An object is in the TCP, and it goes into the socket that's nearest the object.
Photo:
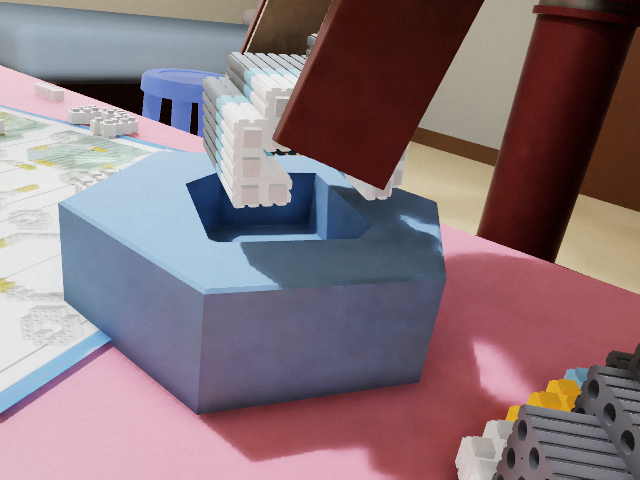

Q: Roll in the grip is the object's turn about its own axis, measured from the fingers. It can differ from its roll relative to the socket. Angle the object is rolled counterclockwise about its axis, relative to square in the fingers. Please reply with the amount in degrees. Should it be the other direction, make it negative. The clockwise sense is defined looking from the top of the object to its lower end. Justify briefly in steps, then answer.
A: Across its lower end, its midline runs from (211, 167) to (371, 162)
Square in the fingers, that would run from (211, 166) to (372, 163)
So it's rolled about 1° counterclockwise
Answer: +1

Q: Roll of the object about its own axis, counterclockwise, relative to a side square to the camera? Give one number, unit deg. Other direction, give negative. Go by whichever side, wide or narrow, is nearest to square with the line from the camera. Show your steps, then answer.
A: Across its lower end, its midline runs from (211, 167) to (371, 162)
Square to the camera, that would run from (211, 157) to (378, 172)
So it's rolled about 20° counterclockwise
Answer: +20

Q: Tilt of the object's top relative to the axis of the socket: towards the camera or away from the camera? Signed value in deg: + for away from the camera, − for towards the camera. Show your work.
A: If it were straight, the object would be seen about 74° from end-on
It's seen about 70° from end-on
Its top leans 74 - 70 = 4° towards the camera, so its lower end points away from the camera
Answer: -4

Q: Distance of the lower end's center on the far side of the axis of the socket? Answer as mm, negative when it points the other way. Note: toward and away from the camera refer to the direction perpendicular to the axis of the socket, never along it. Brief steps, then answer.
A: Lower end at (295, 164), socket at (273, 200)
Gap along the axis ≈ 12.1 mm
Pushed straight in, it lands at (290, 211)
Its miss has a component of 8.8 px towards the camera
Scale that way ≈ 1.39 px/mm
Offset = 8.8 / 1.39 = 6.3 mm
Answer: -6.3

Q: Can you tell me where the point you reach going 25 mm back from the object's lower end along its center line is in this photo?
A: (304, 56)

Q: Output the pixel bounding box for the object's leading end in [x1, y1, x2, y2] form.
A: [202, 133, 397, 210]

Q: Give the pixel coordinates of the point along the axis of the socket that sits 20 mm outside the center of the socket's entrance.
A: (281, 124)

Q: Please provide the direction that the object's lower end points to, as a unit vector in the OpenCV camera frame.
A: [-0.10, 0.88, 0.47]

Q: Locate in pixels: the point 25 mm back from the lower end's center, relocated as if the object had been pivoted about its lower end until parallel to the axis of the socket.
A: (309, 55)
